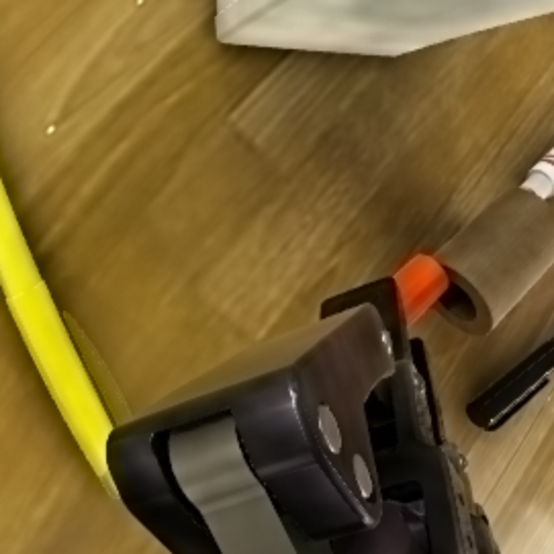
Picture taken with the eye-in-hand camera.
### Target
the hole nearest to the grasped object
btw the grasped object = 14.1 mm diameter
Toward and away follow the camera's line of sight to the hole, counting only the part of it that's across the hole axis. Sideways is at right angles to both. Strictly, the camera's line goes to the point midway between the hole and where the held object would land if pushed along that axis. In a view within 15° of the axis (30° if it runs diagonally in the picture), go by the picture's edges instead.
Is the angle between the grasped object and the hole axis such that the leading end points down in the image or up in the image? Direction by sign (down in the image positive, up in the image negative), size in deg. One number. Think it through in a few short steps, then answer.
Leading end at x=431, y=272
10 mm back along its center line: x=410, y=292
If it were straight, that would be at x=410, y=292
The difference has a component of 0.1 px up in the image
At about 3.31 px/mm, that's 0.1 / 3.31 = 0.0 mm
Its back end leans asin(0.0 / 10) = 0° that way
Final answer: 0
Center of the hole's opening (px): x=454, y=300
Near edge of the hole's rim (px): x=464, y=291
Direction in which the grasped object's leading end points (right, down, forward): [0.64, -0.64, 0.42]
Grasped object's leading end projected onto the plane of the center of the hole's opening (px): x=432, y=271
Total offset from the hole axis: 11.5 mm
